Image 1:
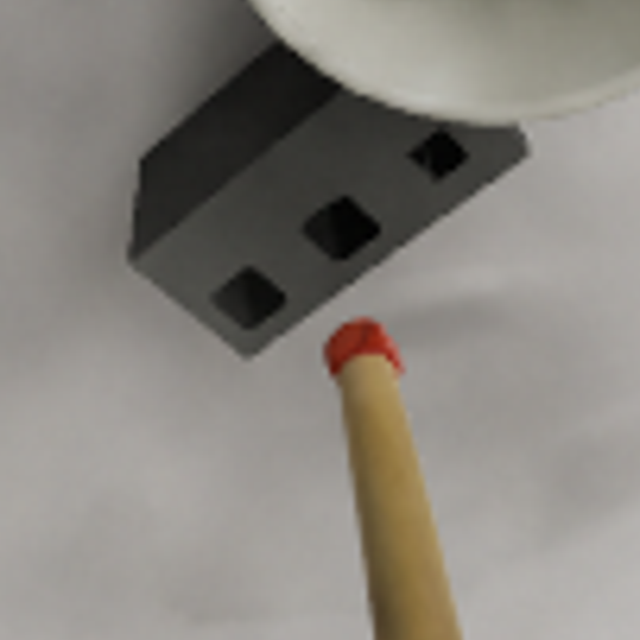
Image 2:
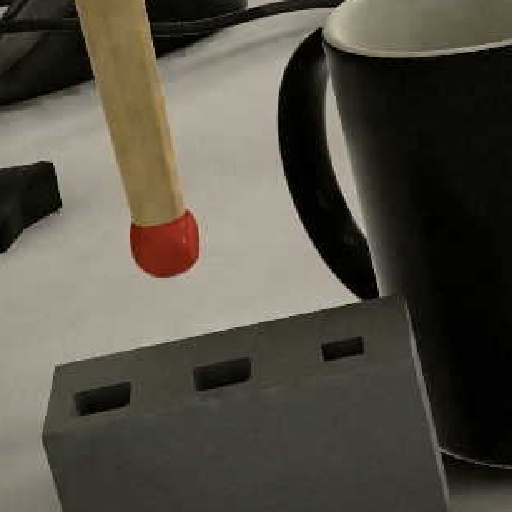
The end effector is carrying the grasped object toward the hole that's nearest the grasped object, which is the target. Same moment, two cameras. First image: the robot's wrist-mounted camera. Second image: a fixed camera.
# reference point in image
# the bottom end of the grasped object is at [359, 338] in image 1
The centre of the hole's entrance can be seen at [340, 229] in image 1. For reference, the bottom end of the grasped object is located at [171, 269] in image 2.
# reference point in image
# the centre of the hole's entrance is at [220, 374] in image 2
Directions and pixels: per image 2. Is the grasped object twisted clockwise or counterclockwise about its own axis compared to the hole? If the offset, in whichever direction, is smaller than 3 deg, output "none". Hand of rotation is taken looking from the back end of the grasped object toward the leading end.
Clockwise
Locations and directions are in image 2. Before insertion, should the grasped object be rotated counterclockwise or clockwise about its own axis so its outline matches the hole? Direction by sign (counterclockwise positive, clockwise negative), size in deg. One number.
+11
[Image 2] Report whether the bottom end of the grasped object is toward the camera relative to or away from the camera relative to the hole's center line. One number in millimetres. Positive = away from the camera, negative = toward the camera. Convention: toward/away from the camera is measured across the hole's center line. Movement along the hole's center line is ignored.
-6.4
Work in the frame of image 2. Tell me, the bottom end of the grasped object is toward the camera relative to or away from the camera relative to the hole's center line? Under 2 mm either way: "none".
Toward
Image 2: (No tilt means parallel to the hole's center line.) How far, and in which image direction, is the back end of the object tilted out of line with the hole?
2° to the right
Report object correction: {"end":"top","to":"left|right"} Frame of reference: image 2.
{"end":"top","to":"left"}
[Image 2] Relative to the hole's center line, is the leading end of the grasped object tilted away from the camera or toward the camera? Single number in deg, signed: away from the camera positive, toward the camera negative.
+3
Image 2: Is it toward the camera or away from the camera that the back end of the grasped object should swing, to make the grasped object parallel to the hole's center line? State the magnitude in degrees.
Away, 3 deg
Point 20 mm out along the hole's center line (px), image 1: [347, 283]
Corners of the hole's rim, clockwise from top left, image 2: [191, 368], [250, 356], [250, 380], [190, 393]
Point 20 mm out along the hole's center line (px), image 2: [198, 287]
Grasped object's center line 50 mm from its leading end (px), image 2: [118, 39]
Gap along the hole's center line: 27.8 mm
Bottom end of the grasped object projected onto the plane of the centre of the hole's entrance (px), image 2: [203, 391]
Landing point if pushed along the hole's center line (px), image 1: [349, 259]
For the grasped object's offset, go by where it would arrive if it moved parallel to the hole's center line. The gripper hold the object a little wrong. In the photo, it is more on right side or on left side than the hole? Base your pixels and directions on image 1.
Right side
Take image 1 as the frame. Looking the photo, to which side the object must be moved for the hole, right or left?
Left
